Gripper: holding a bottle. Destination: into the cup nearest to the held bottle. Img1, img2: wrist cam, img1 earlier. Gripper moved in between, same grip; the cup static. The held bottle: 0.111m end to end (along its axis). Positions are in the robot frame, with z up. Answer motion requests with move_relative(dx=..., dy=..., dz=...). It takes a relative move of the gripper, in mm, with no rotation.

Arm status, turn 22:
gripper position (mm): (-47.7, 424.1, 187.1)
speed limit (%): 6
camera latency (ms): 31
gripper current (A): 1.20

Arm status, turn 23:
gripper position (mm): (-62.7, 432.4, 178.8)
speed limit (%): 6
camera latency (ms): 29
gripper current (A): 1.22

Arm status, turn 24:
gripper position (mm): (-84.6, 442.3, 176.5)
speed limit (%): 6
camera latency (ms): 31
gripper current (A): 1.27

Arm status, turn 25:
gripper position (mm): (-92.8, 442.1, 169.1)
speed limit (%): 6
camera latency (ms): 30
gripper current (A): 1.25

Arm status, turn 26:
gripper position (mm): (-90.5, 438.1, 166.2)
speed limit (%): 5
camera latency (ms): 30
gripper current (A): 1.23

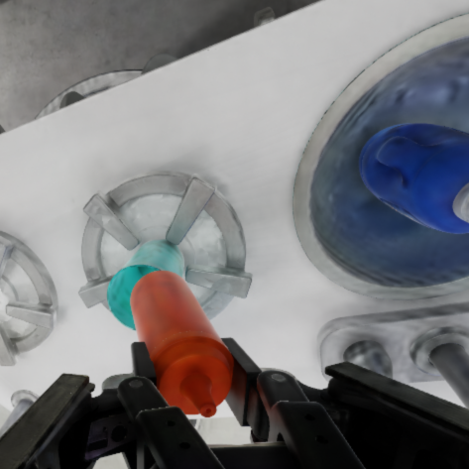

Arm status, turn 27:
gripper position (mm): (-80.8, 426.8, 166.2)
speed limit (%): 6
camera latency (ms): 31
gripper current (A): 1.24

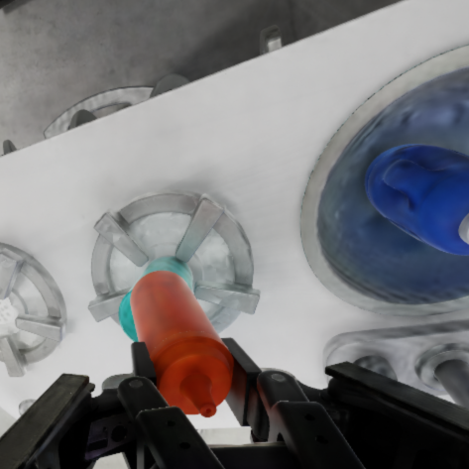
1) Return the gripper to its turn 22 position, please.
move_relative(dx=33.1, dy=-2.7, dz=20.9)
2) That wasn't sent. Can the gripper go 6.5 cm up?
move_relative(dx=0.0, dy=0.0, dz=65.0)
